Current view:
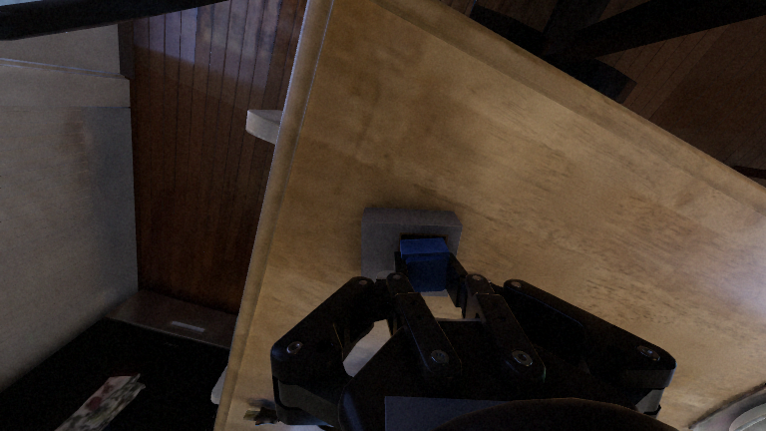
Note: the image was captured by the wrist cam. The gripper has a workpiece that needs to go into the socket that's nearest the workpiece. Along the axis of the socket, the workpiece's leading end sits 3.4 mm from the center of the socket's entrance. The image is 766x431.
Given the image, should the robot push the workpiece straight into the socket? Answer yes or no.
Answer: No. Twist the workpiece 6.4° clockwise, as seen from its back end. Then guide it straight in.
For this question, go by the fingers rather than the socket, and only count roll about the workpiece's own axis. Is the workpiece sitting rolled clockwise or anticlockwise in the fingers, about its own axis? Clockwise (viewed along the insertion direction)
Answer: anticlockwise
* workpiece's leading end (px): (421, 256)
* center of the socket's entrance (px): (421, 253)
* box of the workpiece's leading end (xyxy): [399, 237, 442, 274]
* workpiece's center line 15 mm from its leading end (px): (424, 268)
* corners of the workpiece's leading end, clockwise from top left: (399, 239), (442, 237), (441, 272), (401, 274)
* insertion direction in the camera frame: [0.02, -0.43, 0.90]
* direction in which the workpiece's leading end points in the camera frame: [0.01, -0.41, 0.91]
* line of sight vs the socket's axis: 35.6°
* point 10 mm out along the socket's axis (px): (423, 261)
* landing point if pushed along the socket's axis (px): (420, 254)
